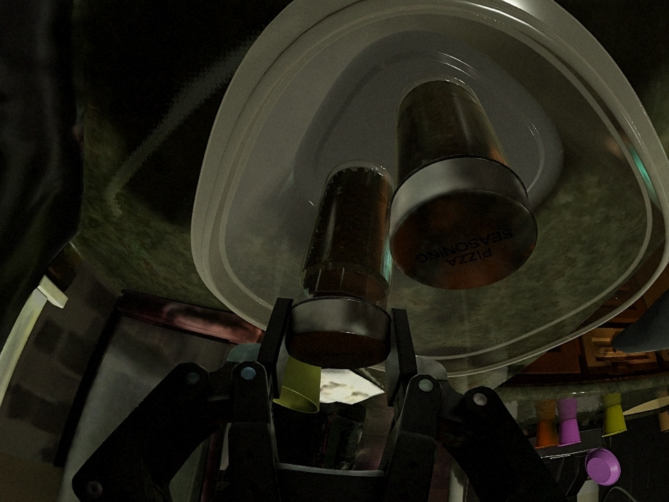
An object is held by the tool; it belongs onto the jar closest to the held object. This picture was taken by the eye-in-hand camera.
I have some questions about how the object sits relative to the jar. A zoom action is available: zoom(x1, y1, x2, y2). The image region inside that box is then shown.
zoom(260, 250, 410, 400)
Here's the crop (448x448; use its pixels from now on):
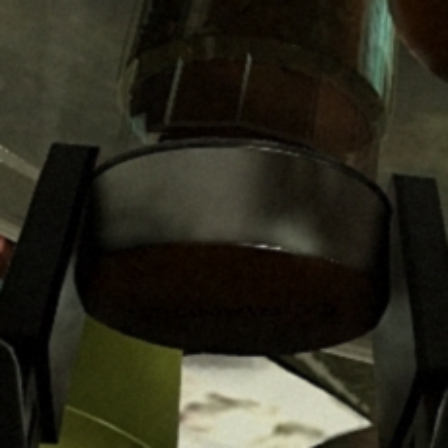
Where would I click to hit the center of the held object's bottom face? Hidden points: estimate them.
(235, 215)
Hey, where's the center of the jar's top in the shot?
(239, 192)
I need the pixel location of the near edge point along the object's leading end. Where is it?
(248, 134)
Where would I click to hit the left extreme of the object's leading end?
(78, 198)
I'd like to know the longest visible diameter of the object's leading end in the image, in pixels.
316 px
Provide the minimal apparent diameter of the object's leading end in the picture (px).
141 px
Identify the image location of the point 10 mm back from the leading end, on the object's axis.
(229, 280)
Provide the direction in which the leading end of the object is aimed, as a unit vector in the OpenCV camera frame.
[0.08, -0.77, 0.63]
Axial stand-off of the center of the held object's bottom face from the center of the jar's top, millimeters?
2.0 mm
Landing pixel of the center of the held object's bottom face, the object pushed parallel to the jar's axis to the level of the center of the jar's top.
(237, 203)
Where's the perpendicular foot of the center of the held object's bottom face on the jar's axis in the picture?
(236, 205)
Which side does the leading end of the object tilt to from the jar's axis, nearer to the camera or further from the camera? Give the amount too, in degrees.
Further, 1°
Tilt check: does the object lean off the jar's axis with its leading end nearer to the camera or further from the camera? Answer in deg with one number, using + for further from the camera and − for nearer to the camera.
1
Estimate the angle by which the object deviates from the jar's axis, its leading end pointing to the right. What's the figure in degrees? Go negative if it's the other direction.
-5
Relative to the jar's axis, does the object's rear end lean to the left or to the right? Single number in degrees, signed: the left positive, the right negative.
-5
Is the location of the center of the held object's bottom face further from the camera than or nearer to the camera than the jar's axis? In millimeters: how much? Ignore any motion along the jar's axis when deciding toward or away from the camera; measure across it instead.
Further, 3.3 mm
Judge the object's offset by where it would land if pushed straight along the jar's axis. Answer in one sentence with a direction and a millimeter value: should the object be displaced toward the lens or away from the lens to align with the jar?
It should be displaced 3.3 mm toward the lens.
